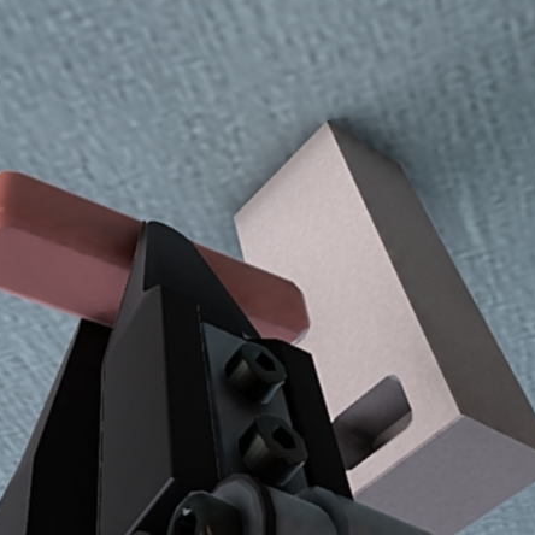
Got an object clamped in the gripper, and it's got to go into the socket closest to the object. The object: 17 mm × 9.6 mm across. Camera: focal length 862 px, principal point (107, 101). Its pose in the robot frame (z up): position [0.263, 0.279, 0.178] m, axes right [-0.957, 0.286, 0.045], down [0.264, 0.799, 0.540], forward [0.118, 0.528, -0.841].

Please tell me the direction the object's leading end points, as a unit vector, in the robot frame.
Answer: [-0.66, 0.75, -0.07]

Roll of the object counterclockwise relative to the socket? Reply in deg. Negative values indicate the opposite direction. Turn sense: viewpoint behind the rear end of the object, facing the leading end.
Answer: -7

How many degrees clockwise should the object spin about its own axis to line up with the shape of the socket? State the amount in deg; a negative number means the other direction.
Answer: -7

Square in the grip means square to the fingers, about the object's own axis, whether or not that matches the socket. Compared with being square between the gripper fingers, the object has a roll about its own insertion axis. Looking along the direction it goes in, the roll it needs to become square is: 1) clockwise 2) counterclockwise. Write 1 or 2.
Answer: 2

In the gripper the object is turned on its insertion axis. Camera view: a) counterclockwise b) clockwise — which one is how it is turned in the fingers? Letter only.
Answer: b

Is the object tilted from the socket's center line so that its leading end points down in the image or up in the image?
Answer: up

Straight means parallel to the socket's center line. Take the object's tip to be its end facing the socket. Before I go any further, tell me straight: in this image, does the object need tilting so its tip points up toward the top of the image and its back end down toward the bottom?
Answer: No

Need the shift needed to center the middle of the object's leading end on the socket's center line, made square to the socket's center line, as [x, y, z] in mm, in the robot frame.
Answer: [8.2, 6.6, -1.5]

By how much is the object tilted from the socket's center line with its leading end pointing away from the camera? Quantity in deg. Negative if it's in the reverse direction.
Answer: 1

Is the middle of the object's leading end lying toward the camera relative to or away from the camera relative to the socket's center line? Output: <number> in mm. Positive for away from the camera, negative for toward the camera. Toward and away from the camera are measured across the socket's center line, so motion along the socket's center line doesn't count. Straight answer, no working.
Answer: -8

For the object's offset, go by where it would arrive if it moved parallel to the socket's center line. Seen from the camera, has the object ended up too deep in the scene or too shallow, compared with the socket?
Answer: Too shallow
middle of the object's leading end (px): (281, 333)
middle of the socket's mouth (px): (369, 422)
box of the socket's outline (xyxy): [327, 369, 416, 476]
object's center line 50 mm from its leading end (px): (16, 234)
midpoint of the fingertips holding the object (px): (124, 268)
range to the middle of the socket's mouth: 17.8 cm
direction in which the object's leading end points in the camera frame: [0.84, 0.39, 0.37]
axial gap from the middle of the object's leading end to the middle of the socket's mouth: 31 mm
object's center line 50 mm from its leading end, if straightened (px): (25, 208)
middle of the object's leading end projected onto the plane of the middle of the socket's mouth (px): (412, 397)
